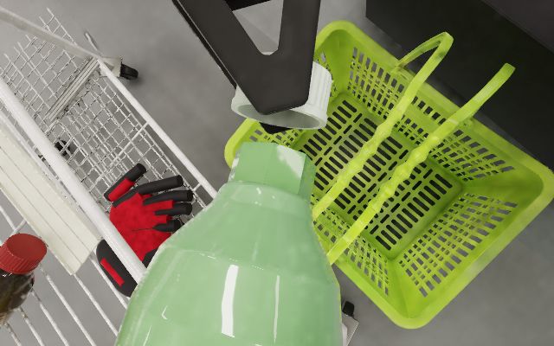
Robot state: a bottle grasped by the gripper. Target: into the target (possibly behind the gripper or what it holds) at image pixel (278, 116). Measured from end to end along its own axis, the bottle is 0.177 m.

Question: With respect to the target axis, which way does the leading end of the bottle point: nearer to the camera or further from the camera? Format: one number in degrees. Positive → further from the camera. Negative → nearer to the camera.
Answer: 16

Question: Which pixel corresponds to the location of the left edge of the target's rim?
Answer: (236, 109)

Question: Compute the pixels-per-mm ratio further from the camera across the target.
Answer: 0.6

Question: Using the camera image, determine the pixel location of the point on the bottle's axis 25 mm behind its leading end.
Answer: (257, 235)

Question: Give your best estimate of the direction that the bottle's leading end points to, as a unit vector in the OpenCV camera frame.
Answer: [0.22, -0.93, 0.30]

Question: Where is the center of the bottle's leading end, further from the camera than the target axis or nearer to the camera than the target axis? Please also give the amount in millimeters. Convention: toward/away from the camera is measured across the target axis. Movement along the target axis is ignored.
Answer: 3 mm nearer

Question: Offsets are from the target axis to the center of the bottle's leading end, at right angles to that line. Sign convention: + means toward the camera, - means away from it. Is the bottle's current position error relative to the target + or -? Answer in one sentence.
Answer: The error is +.

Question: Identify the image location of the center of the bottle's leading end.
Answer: (275, 159)

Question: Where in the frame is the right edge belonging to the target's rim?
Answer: (320, 124)

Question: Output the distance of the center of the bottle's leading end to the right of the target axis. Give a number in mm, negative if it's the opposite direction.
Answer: 2

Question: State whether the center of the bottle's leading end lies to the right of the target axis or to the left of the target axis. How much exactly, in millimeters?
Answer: 2 mm right

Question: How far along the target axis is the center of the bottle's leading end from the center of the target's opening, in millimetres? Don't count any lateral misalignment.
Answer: 14 mm

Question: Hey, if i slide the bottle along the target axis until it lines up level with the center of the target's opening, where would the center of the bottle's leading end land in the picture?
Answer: (283, 115)

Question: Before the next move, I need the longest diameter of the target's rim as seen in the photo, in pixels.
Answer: 84

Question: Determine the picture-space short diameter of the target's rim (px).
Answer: 17

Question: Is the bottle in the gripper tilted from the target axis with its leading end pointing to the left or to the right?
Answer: Right

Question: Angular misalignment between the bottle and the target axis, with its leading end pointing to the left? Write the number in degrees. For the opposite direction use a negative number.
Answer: -3
